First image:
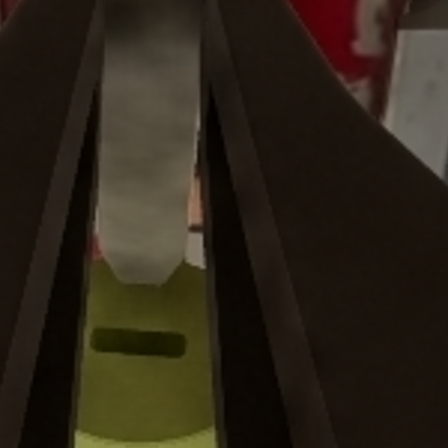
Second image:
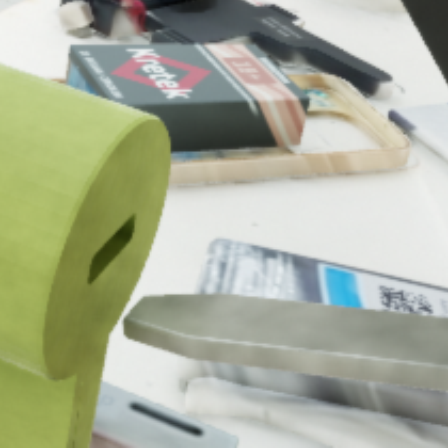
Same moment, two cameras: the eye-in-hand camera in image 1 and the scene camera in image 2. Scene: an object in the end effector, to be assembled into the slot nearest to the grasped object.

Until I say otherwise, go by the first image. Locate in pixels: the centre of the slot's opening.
(138, 342)
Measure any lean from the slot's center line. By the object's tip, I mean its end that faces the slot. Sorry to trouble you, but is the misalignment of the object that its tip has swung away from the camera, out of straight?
Yes
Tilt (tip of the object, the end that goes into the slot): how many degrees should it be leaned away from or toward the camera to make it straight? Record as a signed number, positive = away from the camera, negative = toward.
-18°
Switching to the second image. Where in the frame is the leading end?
(131, 316)
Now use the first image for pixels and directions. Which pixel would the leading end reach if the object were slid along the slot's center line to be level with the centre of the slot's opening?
(141, 294)
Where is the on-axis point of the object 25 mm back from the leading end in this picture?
(144, 196)
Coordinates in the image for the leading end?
(141, 275)
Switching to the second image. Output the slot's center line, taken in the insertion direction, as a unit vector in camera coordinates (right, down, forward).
[-0.92, -0.30, 0.25]
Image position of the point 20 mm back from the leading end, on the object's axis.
(271, 332)
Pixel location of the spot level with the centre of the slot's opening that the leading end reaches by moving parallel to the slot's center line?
(104, 305)
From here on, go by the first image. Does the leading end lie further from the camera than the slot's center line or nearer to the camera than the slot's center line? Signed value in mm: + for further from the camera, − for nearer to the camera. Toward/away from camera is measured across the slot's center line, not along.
+9.5
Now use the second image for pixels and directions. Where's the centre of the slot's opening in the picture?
(112, 248)
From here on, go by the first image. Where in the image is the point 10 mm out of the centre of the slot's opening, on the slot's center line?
(139, 297)
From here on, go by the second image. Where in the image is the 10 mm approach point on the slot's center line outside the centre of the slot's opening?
(182, 274)
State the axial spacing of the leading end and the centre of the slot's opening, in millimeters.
4.1
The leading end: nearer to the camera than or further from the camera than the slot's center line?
further
